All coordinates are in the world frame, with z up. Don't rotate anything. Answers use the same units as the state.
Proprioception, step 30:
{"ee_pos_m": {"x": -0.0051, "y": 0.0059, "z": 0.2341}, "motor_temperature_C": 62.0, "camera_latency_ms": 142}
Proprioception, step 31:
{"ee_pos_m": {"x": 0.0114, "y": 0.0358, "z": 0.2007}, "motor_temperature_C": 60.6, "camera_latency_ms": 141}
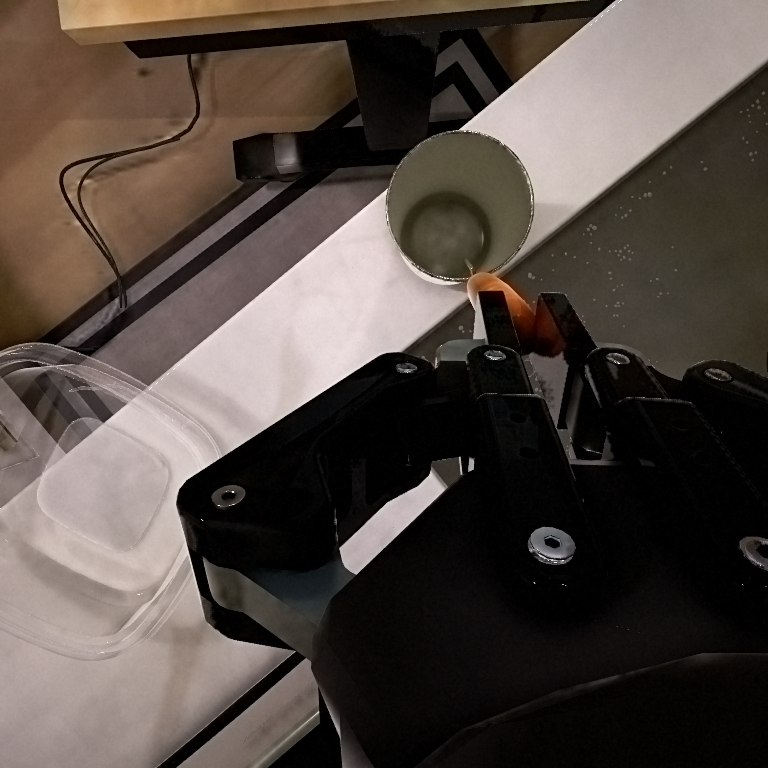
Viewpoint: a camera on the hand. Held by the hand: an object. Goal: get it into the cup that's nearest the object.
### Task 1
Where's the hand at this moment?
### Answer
{"x": 0.0114, "y": 0.0358, "z": 0.2007}
